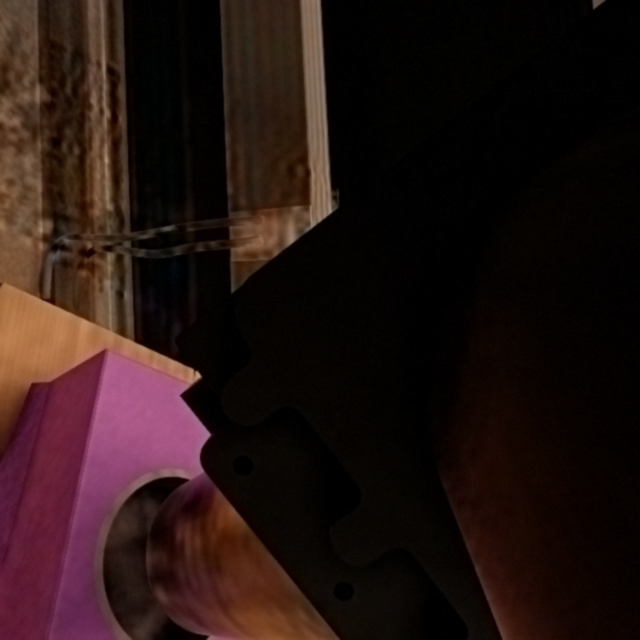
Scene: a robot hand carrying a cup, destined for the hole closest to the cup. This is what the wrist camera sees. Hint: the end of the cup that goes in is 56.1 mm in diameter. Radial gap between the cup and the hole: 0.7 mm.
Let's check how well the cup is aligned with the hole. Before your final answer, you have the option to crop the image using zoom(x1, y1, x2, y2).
zoom(40, 320, 360, 640)
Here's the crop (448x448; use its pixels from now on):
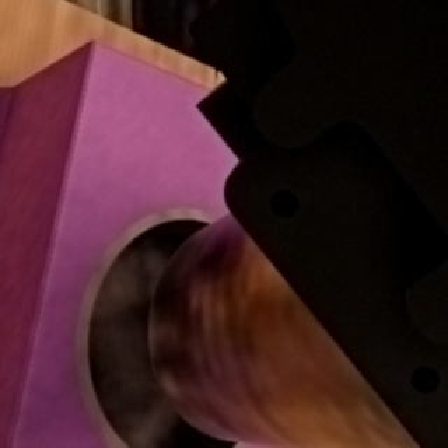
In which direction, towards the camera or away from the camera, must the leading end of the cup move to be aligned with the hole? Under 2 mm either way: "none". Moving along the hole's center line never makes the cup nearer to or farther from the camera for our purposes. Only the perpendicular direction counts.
towards
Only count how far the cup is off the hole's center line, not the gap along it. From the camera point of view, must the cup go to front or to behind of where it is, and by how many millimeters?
To front, 8 mm
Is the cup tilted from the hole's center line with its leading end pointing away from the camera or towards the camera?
away
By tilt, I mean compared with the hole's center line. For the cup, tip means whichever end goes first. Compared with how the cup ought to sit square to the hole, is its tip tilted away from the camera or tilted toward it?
Away from the camera
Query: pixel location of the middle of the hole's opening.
(192, 335)
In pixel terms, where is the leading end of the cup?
(232, 326)
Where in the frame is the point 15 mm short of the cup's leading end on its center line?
(270, 318)
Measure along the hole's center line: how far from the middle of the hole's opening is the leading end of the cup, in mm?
6 mm
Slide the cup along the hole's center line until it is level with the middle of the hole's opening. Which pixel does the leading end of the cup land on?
(216, 329)
